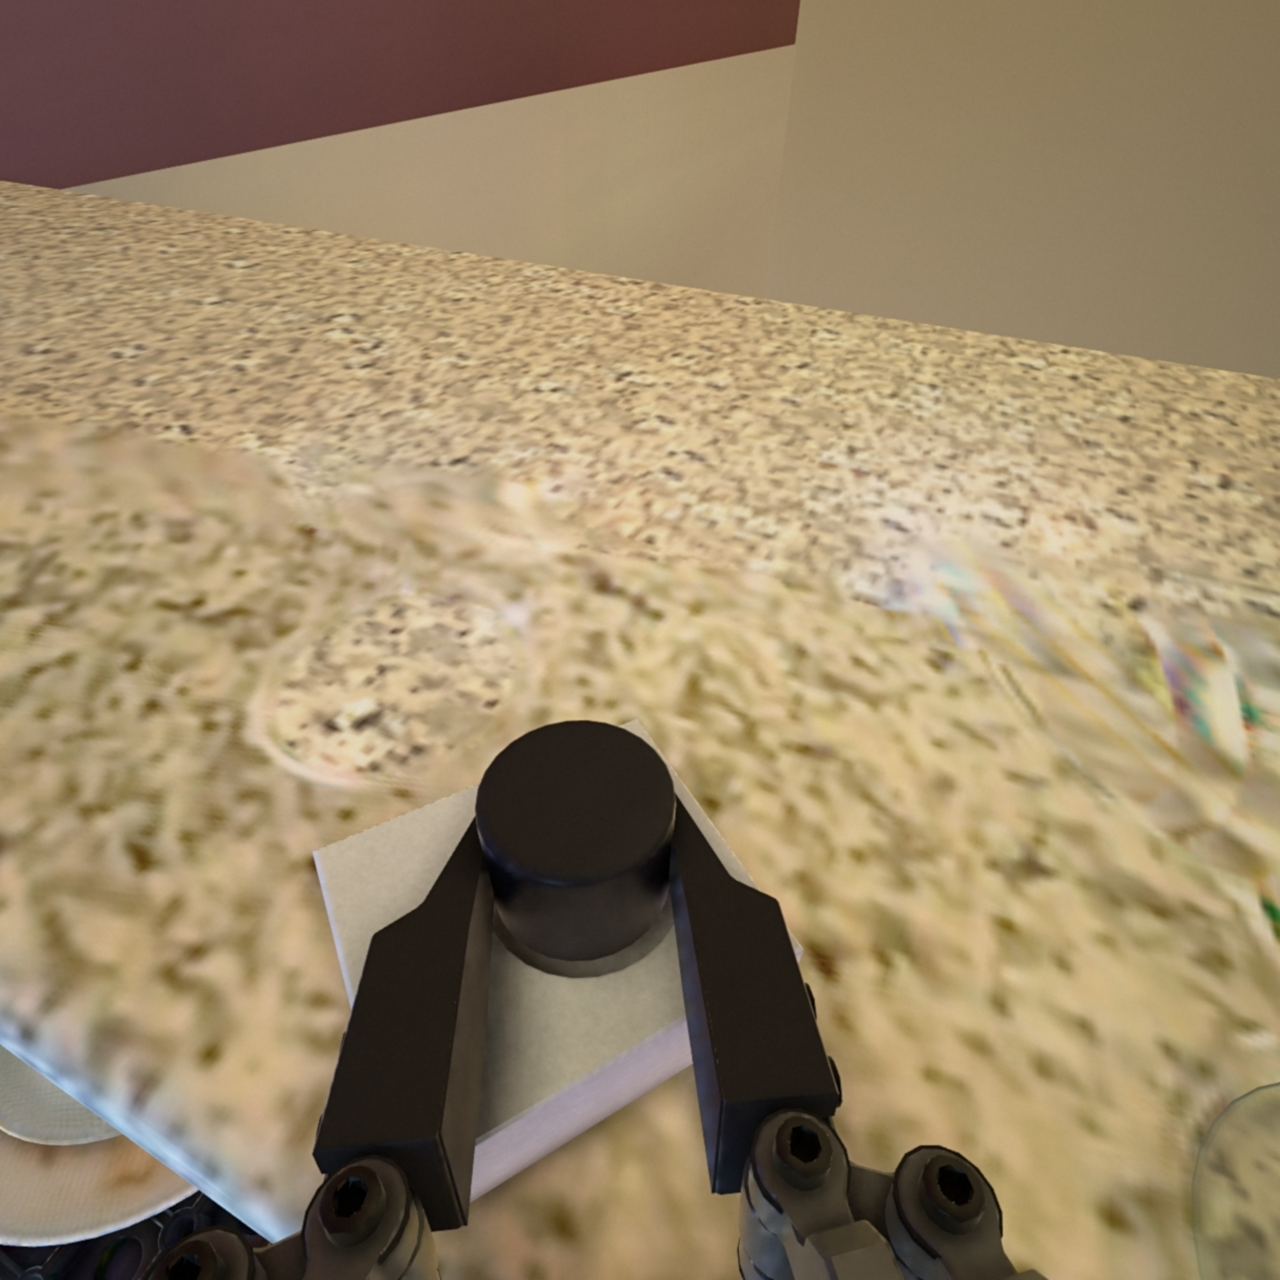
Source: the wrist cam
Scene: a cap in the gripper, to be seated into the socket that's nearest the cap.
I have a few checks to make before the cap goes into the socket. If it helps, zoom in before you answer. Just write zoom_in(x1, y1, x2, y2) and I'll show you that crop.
zoom_in(380, 730, 720, 1070)
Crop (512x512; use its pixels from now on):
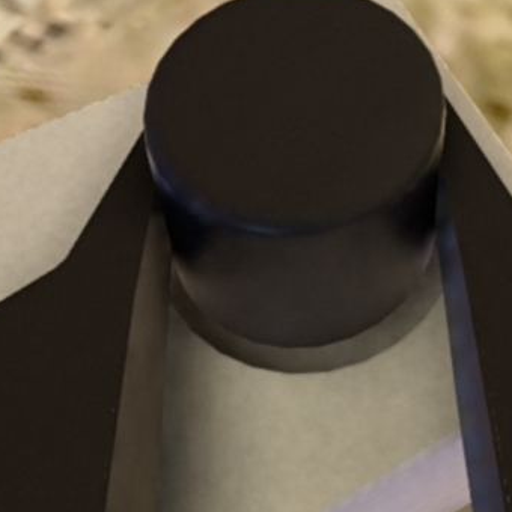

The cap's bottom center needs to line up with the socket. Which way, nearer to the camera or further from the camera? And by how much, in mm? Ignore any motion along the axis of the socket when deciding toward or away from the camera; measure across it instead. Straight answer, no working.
0 mm

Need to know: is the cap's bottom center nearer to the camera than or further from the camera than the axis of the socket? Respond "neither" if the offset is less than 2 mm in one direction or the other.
neither

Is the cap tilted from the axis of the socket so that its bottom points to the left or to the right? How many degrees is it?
left, 0.3 degrees
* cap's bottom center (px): (304, 216)
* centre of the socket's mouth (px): (308, 218)
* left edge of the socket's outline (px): (154, 236)
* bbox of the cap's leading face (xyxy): [171, 107, 435, 348]
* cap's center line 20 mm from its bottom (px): (296, 114)
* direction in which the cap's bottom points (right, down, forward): [-0.01, 0.75, 0.66]
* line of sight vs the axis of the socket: 29.6 degrees
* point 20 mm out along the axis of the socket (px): (300, 120)

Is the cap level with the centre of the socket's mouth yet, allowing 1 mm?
yes
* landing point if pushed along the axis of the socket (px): (304, 219)
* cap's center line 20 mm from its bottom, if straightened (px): (295, 117)
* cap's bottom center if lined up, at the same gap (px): (308, 216)
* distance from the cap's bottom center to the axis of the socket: 1 mm
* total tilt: 1.1 degrees
